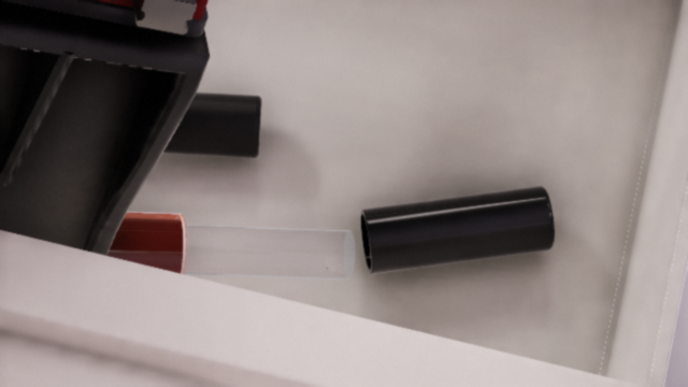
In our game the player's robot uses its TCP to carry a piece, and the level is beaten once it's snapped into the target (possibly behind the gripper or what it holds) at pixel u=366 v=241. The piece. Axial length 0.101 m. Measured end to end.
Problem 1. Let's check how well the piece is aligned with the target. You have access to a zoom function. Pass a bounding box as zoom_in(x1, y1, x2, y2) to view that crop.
zoom_in(140, 100, 410, 370)
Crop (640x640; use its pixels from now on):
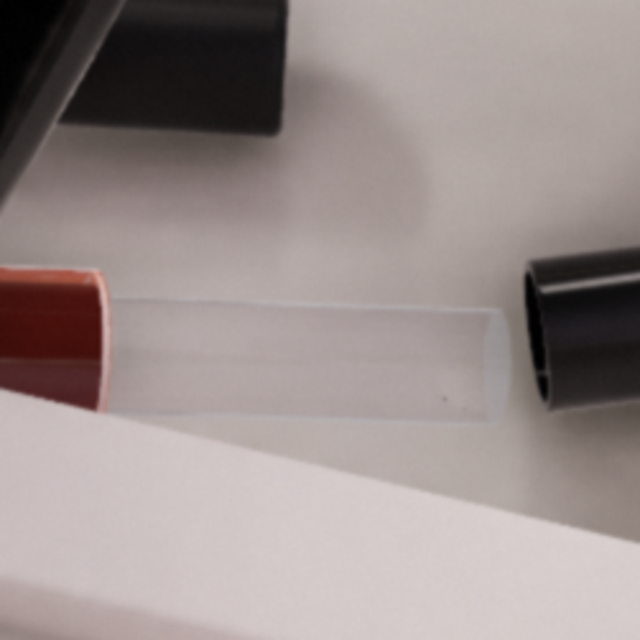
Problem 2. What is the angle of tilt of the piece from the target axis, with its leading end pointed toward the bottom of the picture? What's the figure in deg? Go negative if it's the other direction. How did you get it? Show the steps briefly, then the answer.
Leading end at (496, 367)
30 mm back along its center line: (162, 356)
If it were straight, that would be at (159, 413)
The difference has a component of 55.0 px toward the top of the picture
At about 11.44 px/mm, that's 55.0 / 11.44 = 4.8 mm
Its rear end leans asin(4.8 / 30) = 9° that way, so its leading end points toward the bottom of the picture
=> 9
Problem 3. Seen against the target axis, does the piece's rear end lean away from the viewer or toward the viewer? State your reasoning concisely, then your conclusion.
If it were straight, the piece would be seen about 84° from end-on
It's seen about 75° from end-on
Its rear end leans 84 - 75 = 9° toward the viewer, so its leading end points away from the viewer
=> Toward
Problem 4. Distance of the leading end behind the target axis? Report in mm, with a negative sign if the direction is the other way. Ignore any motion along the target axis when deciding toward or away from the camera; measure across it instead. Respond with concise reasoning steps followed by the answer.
Leading end at (496, 367), target at (536, 336)
Gap along the axis ≈ 3.6 mm
Pushed straight in, it lands at (536, 362)
Its miss has a component of 3.8 px away from the viewer
Scale that way ≈ 1.22 px/mm
Offset = 3.8 / 1.22 = 3.1 mm
=> 3.1
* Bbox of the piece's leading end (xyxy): [481, 310, 511, 425]
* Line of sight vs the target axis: 84°
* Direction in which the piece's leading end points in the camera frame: [0.97, 0.04, 0.25]
